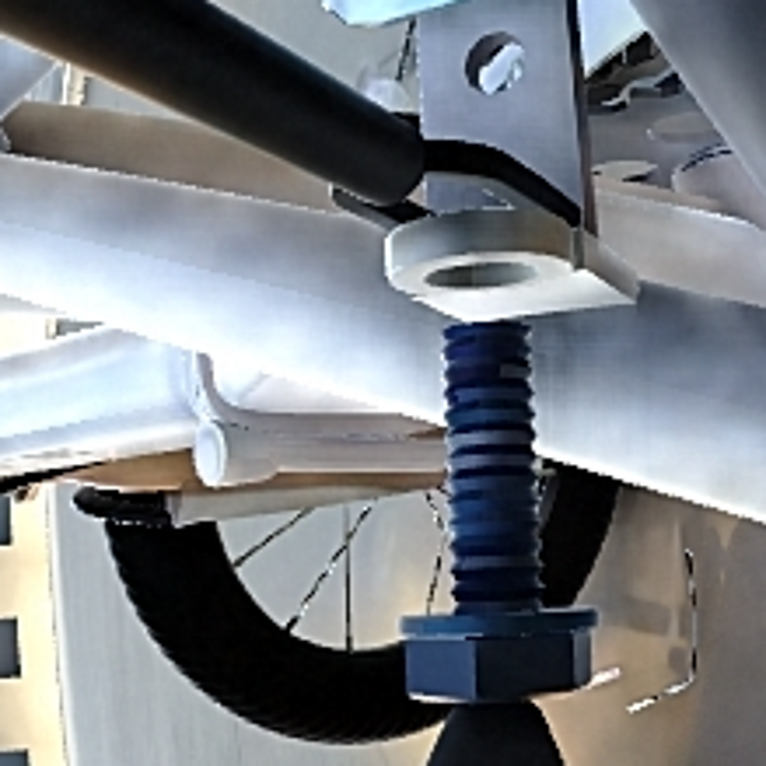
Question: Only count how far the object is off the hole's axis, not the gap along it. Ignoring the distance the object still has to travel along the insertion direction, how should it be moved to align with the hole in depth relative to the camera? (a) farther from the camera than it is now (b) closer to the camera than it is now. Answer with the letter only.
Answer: a
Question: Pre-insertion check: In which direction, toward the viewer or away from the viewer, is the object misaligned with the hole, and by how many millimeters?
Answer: Toward the viewer, 3.2 mm
